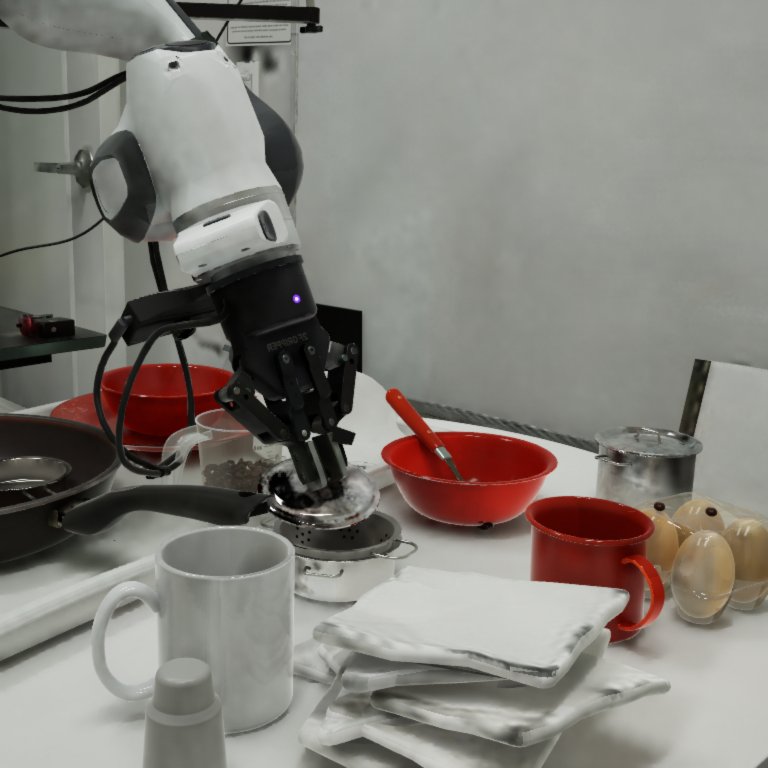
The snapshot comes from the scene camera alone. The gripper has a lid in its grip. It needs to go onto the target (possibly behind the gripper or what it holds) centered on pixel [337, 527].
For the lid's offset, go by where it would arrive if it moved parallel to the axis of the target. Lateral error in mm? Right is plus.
-15 mm
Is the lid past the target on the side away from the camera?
Yes
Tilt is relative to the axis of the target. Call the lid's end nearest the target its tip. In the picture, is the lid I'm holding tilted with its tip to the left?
Yes
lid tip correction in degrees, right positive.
4
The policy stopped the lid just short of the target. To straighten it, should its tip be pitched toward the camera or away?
Its tip should be pitched toward the camera.
